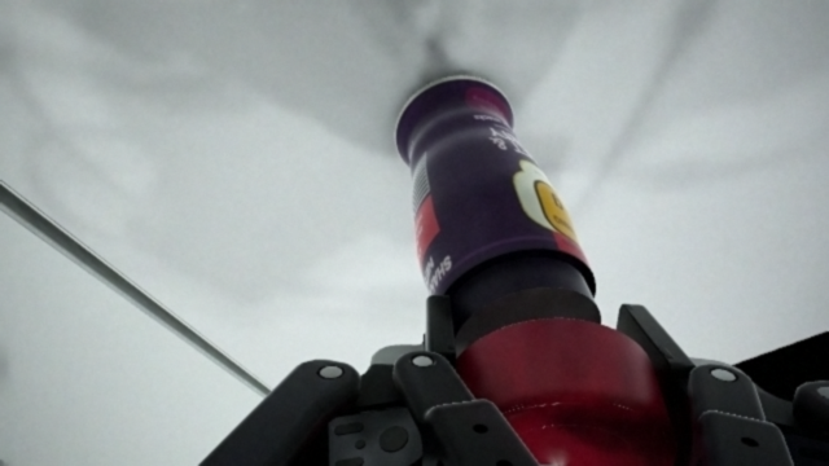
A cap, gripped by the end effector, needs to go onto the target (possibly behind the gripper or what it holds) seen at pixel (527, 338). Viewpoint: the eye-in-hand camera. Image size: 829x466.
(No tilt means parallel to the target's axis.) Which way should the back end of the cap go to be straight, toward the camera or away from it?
Away from the camera, by 8°.
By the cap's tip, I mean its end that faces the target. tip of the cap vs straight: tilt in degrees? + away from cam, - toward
+8°
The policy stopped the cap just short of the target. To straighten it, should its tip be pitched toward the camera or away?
Its tip should be pitched toward the camera.
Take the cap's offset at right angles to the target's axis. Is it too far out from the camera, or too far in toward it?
Too far in toward the camera, 6 mm.
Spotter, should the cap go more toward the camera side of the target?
No
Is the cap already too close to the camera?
Yes
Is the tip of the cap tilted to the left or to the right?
The tip is tilted to the right.
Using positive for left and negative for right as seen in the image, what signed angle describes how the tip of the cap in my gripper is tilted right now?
-8°
